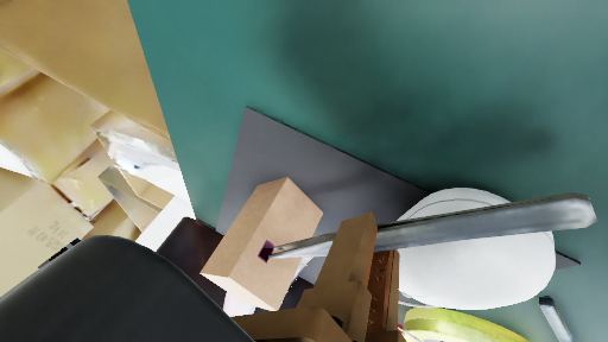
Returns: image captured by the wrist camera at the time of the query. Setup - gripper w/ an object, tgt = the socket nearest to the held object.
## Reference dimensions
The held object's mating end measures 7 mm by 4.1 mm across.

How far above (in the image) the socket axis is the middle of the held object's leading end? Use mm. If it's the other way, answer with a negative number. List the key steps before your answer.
Leading end at (271, 252), socket at (266, 251)
Gap along the axis ≈ 4.9 mm
Pushed straight in, it lands at (266, 252)
Its miss has a component of 1.0 px toward the bottom of the picture
Scale that way ≈ 1.82 px/mm
Offset = 1.0 / 1.82 = 0.5 mm
So: -0.5

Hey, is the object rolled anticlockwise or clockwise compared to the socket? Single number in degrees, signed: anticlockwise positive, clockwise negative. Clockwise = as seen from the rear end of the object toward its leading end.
-11

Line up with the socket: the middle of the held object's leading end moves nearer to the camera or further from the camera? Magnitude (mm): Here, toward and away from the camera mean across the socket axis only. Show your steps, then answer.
Leading end at (271, 252), socket at (266, 251)
Gap along the axis ≈ 4.9 mm
Pushed straight in, it lands at (266, 252)
Its miss has a component of 0.2 px further from the camera
Scale that way ≈ 1.46 px/mm
Offset = 0.2 / 1.46 = 0.1 mm
So: 0.1 mm nearer

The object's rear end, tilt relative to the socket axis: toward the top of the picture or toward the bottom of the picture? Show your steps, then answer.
Leading end at (271, 252)
50 mm back along its center line: (342, 242)
If it were straight, that would be at (338, 254)
The difference has a component of 11.7 px toward the top of the picture
At about 2.36 px/mm, that's 11.7 / 2.36 = 5.0 mm
Its rear end leans asin(5.0 / 50) = 6° that way, so its leading end points toward the bottom of the picture
So: up

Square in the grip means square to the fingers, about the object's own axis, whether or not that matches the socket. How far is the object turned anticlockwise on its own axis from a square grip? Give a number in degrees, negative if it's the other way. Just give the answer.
-1

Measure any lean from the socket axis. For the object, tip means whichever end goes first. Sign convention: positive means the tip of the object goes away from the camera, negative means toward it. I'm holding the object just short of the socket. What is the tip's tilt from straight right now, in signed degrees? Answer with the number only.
-4

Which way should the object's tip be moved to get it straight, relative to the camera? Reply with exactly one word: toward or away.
away
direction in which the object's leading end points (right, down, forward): [-0.70, 0.27, 0.66]
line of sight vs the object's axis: 39°
